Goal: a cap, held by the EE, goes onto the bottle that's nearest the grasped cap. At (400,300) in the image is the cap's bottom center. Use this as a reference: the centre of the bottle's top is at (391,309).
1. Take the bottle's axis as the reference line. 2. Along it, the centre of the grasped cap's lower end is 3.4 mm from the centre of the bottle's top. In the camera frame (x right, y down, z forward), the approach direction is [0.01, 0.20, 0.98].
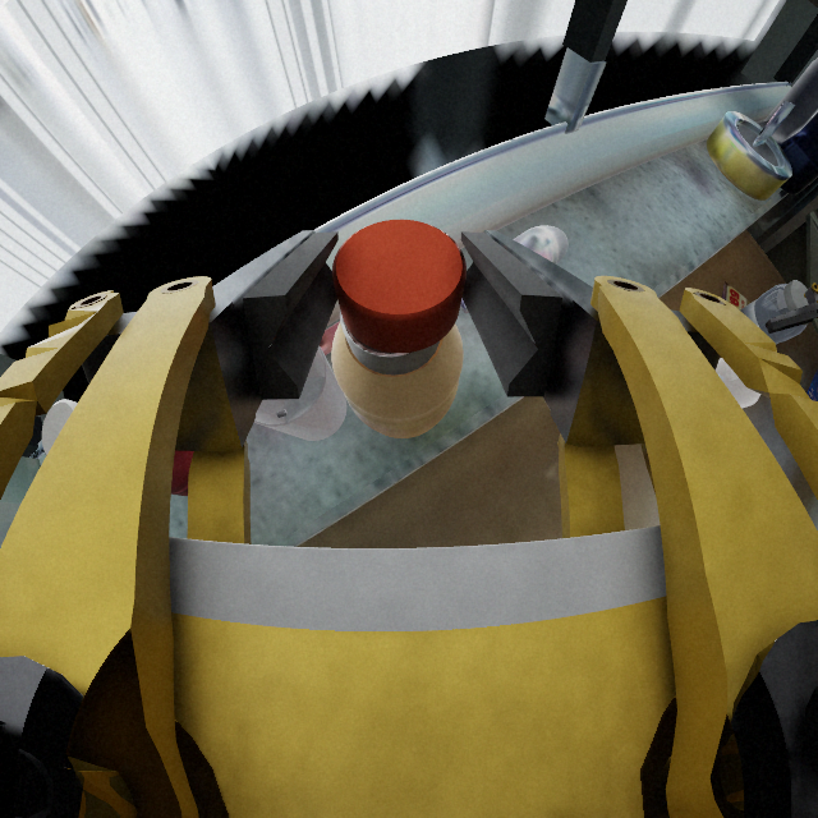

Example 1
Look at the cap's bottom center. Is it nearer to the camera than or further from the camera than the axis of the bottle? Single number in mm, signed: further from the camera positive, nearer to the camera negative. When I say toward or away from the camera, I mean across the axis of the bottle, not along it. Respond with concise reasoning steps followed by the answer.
Bottom at (400,300), bottle at (391,309)
Gap along the axis ≈ 3.4 mm
Pushed straight on, it lands at (400,304)
Its miss has a component of 4.0 px further from the camera
Scale that way ≈ 2.61 px/mm
Offset = 4.0 / 2.61 = 1.5 mm
Final answer: +1.5

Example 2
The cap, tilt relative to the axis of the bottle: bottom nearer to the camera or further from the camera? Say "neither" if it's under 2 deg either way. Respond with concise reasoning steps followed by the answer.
If it were straight, the cap would be seen about 27° from end-on
It's seen about 35° from end-on
Its tail end leans 35 - 27 = 8° further from the camera, so its bottom points nearer to the camera
Final answer: nearer
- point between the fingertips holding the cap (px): (399,259)
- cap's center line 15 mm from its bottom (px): (399,272)
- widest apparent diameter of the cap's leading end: 119 px
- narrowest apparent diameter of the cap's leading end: 96 px
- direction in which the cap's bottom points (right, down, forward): [0.00, 0.33, 0.94]
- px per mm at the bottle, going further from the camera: 2.6
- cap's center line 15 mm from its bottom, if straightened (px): (398,278)
